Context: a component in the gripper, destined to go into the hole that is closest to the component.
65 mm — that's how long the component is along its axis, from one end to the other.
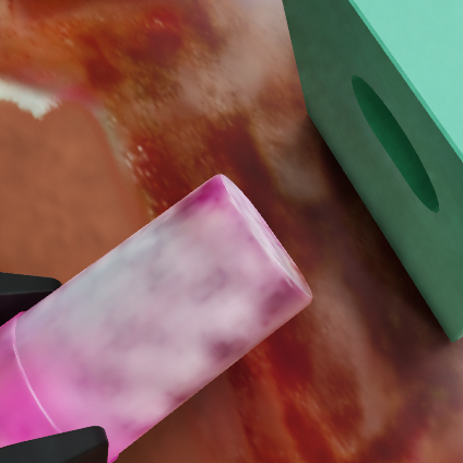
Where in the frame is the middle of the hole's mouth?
(393, 140)
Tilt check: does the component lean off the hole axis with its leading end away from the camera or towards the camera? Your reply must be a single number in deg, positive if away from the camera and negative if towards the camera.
-8
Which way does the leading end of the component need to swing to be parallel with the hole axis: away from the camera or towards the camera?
Away
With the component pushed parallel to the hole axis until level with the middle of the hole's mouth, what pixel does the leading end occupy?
(396, 161)
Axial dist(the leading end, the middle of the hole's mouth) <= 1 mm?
No
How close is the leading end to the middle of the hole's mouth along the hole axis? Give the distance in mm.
32.7 mm
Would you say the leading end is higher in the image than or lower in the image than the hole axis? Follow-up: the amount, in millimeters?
4.3 mm lower
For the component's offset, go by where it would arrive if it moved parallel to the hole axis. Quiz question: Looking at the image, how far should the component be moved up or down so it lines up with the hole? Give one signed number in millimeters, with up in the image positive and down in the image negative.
+4.3 mm
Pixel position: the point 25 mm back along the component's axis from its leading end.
(167, 306)
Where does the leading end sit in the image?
(265, 232)
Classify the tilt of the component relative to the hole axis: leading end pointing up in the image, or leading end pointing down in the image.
Up
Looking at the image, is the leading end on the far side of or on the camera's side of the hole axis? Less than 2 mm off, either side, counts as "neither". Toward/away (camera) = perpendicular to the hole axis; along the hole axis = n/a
Far side
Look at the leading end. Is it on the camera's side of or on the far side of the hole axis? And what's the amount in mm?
6.8 mm to the far side
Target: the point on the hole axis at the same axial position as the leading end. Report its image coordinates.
(255, 215)
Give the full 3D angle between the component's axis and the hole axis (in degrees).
12
